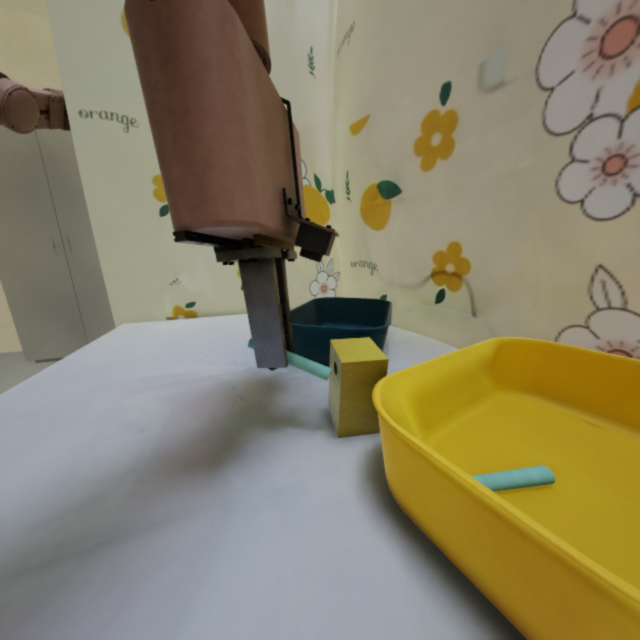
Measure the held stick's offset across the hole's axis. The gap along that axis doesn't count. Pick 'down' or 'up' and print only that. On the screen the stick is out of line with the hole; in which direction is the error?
down
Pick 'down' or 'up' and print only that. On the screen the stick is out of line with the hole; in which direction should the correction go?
up
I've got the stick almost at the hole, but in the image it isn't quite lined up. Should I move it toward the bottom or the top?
top
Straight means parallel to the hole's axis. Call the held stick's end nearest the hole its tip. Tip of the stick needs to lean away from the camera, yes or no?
Yes
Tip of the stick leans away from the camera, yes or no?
No
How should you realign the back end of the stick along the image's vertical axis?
Tilt it down
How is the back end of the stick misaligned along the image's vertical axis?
Tilted up
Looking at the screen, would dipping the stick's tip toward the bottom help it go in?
No
